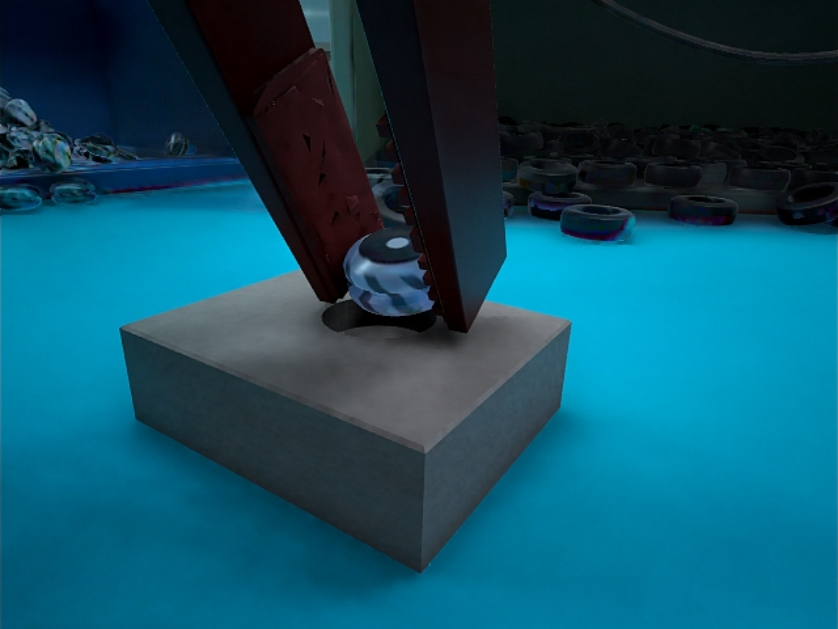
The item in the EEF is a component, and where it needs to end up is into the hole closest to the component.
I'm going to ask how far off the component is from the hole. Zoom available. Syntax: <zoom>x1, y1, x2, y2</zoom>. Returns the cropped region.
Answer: <zoom>240, 140, 520, 420</zoom>
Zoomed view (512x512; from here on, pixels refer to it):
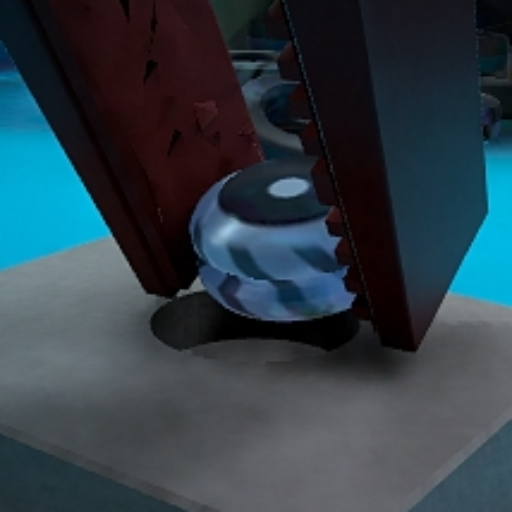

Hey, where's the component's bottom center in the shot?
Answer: (301, 280)

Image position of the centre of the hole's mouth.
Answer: (255, 320)

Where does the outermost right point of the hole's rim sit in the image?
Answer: (360, 321)

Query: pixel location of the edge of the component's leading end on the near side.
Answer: (306, 330)

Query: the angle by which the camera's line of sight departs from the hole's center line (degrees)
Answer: 68°

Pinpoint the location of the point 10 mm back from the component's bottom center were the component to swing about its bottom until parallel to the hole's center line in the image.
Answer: (303, 194)

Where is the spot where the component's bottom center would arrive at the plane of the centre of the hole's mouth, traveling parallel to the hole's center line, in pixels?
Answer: (301, 315)

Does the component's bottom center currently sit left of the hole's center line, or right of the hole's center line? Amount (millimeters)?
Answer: Right, 5 mm

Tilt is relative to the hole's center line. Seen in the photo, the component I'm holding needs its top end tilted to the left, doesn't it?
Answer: No

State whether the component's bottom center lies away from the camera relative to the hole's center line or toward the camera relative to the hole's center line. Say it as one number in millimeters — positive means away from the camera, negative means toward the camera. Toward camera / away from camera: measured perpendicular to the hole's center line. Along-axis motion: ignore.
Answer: 2

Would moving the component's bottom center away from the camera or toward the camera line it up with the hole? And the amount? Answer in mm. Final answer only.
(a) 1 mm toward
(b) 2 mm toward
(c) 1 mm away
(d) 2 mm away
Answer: b

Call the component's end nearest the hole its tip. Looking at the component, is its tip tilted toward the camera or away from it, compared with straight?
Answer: away
